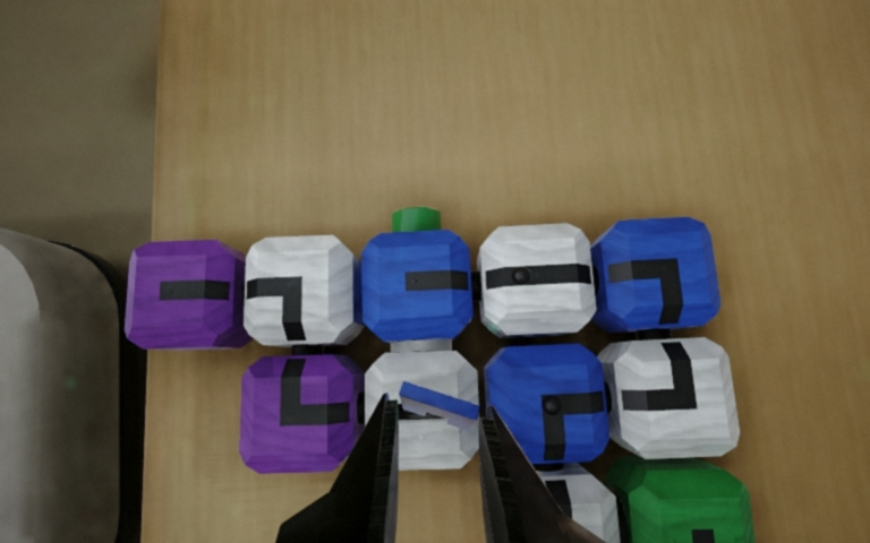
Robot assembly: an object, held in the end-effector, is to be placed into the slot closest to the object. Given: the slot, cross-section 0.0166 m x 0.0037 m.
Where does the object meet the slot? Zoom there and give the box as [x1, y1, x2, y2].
[350, 330, 540, 520]
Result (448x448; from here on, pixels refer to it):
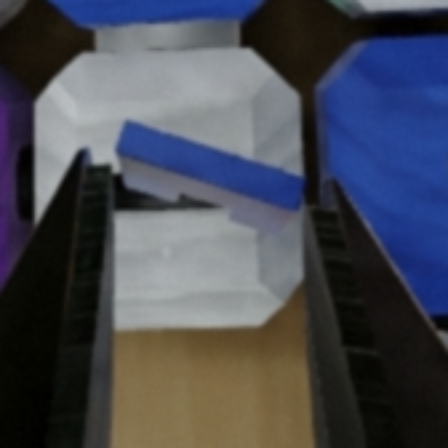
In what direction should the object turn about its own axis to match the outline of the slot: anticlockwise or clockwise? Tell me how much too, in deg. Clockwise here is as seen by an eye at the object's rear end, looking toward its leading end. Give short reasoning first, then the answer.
Across its leading end, its midline runs from (134, 177) to (278, 224)
Matched to the slot, that would run from (130, 202) to (280, 198)
So it's rolled about 19° clockwise
Final answer: Anticlockwise, 19°
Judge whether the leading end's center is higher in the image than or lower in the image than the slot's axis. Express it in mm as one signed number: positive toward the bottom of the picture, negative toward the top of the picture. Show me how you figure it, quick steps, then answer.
Leading end at (205, 200), slot at (165, 191)
Gap along the axis ≈ 3.7 mm
Pushed straight in, it lands at (206, 196)
Its miss has a component of 5.3 px toward the bottom of the picture
Scale that way ≈ 10.0 px/mm
Offset = 5.3 / 10.0 = 0.5 mm
Final answer: 0.5
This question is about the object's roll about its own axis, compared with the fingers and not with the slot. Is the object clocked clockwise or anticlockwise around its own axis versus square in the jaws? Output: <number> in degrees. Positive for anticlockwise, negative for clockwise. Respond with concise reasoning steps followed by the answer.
Across its leading end, its midline runs from (134, 177) to (278, 224)
Square in the fingers, that would run from (130, 200) to (280, 200)
So it's rolled about 18° clockwise
Final answer: -18
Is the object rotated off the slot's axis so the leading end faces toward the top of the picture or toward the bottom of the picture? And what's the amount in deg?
Down, 13°
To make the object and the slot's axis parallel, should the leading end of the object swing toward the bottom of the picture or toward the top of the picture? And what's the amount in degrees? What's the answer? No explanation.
Up, 13°
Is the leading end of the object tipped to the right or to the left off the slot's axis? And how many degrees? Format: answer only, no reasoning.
Left, 2°
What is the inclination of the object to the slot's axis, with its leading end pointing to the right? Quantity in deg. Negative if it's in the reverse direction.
-2
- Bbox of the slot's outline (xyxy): [84, 170, 246, 212]
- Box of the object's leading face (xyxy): [130, 167, 280, 234]
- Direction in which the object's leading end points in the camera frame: [-0.01, 0.40, 0.92]
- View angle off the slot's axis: 7°
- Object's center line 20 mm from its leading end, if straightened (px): (199, 226)
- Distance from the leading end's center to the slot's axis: 4.3 mm
